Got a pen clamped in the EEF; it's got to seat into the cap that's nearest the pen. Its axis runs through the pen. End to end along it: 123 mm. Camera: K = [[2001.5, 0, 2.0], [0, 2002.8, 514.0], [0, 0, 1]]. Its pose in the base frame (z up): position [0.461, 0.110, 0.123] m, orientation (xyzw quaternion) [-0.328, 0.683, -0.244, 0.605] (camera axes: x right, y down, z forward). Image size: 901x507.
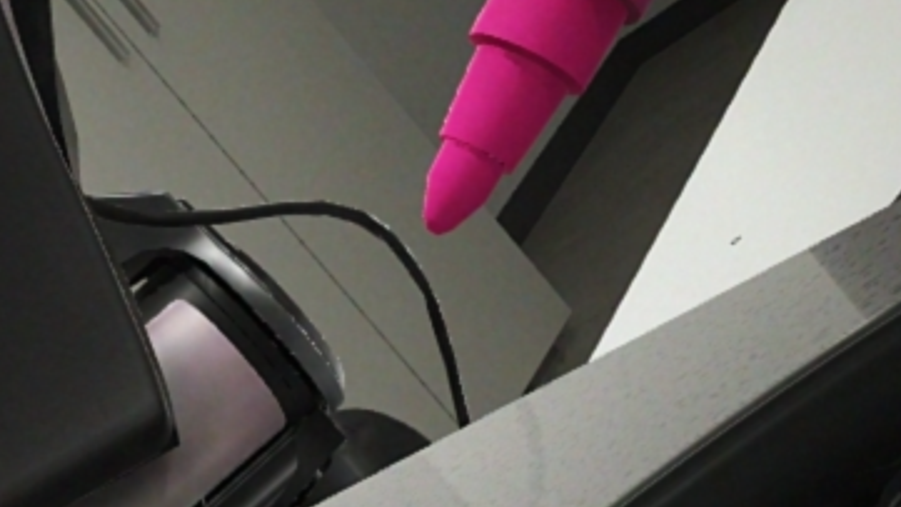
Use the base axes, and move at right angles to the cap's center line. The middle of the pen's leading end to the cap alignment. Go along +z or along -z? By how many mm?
2.9 mm +z
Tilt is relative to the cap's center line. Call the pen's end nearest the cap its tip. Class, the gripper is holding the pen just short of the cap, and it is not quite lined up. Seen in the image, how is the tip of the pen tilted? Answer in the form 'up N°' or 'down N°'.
down 20.8°
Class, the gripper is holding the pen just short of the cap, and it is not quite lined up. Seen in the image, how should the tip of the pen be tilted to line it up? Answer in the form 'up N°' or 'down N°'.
up 20.8°
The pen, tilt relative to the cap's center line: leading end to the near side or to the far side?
Far side
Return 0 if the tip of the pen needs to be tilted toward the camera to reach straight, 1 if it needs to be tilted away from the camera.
0
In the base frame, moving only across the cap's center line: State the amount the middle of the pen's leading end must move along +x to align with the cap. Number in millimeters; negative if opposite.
0.2
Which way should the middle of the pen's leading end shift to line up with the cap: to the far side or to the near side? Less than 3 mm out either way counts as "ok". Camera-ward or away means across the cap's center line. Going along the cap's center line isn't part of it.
ok
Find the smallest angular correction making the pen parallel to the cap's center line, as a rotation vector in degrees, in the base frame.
[22, 2, 5]
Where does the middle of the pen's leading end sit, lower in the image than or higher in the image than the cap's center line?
Lower
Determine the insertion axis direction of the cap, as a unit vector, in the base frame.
[-0.12, 0.99, 0.04]
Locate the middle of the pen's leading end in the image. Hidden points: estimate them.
(432, 232)
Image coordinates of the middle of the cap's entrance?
(229, 364)
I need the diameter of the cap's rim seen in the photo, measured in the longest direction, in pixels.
138
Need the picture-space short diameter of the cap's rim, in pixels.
27
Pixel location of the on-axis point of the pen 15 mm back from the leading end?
(513, 86)
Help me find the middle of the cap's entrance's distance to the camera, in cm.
18.4 cm
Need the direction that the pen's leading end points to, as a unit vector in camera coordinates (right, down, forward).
[-0.47, 0.88, 0.09]
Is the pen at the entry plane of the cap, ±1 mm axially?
No
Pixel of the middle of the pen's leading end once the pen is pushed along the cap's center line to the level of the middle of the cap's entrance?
(249, 389)
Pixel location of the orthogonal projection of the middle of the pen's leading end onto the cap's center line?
(412, 207)
